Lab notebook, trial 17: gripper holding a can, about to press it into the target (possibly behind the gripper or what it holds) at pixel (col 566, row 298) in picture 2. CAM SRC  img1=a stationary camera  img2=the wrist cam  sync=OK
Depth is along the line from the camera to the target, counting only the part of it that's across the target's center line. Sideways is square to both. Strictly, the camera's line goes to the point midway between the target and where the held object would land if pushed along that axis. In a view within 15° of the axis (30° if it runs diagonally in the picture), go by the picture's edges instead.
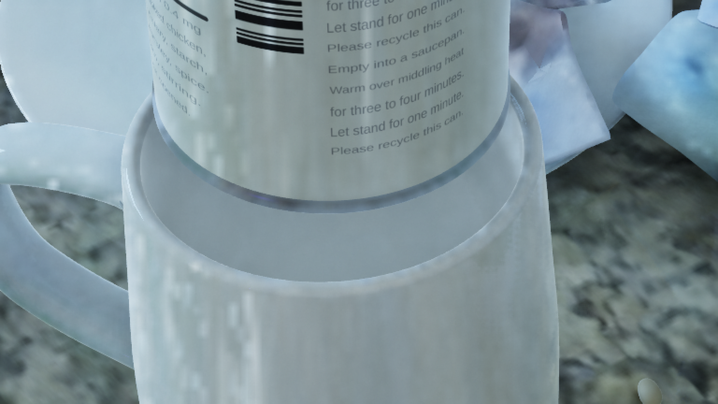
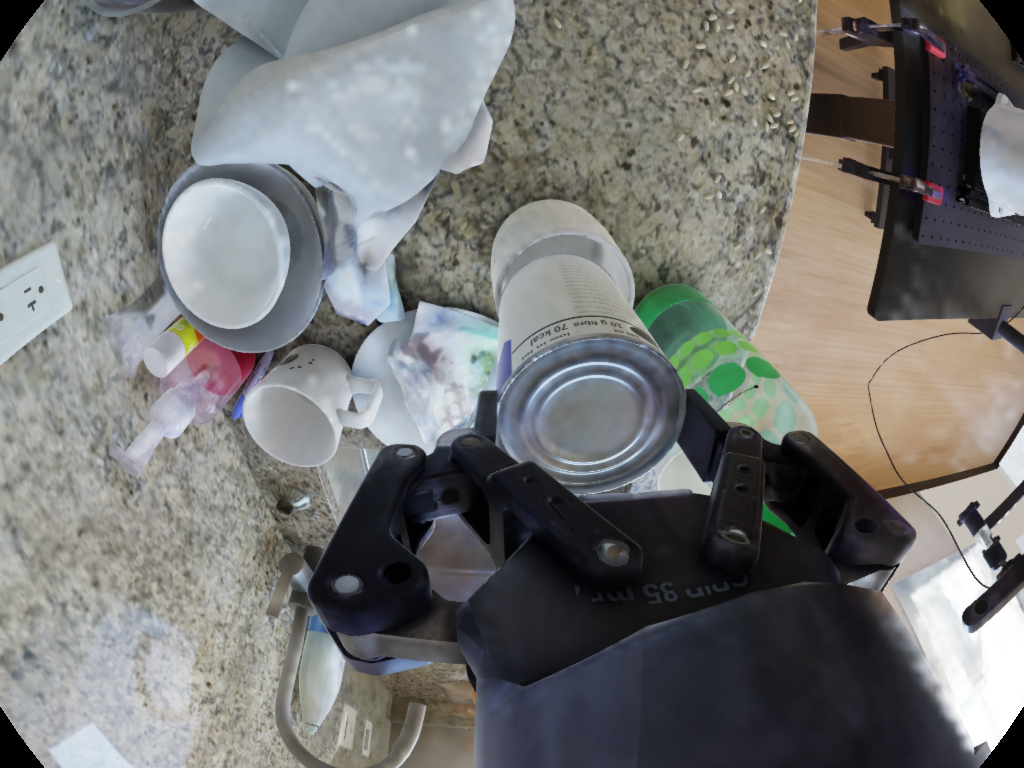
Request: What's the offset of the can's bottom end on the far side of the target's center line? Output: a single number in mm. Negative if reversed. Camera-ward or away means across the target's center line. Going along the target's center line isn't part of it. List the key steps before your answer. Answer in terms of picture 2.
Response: Picture 2: leading end at (560, 311), target at (566, 298)
Picture 1: leading end at (331, 91), target at (331, 143)
Let g be the gap along the axis, d the offset away from picture 2's camera, and s the offset to the right in picture 2
s ≈ -6.4 mm
In picture 2 it looks 6.4 mm out along the axis: 0.4 g + 0.91 d + 0.03 s = 6.4
In picture 1 it looks 11.0 mm out along the axis: 0.75 g + 0.39 d - 0.53 s = 11.0
Solving: g = 8.3 mm, d = 3.6 mm
Answer: 3.6

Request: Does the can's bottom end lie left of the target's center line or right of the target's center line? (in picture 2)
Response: left

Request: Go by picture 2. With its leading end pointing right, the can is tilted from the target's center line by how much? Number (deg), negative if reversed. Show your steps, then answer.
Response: Leading end at (560, 311)
50 mm back along its center line: (571, 349)
If it were straight, that would be at (572, 352)
The difference has a component of 0.4 px left
At about 1.99 px/mm, that's 0.4 / 1.99 = 0.2 mm
Its tail end leans asin(0.2 / 50) = 0° that way
Answer: 0

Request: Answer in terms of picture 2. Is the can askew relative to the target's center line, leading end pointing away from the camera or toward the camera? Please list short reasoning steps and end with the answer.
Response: Leading end at (560, 311)
50 mm back along its center line: (571, 349)
If it were straight, that would be at (572, 352)
The difference has a component of 2.9 px toward the camera
At about 1.71 px/mm, that's 2.9 / 1.71 = 1.7 mm
Its tail end leans asin(1.7 / 50) = 2° that way, so its leading end points away from the camera
Answer: away
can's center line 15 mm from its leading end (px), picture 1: (329, 36)
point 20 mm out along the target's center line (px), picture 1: (325, 70)
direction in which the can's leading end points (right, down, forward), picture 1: [0.02, 0.72, 0.69]
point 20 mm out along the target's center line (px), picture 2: (571, 311)
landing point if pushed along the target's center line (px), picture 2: (558, 306)
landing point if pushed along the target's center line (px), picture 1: (333, 121)

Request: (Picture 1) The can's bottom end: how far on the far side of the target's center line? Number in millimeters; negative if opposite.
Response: 7.2
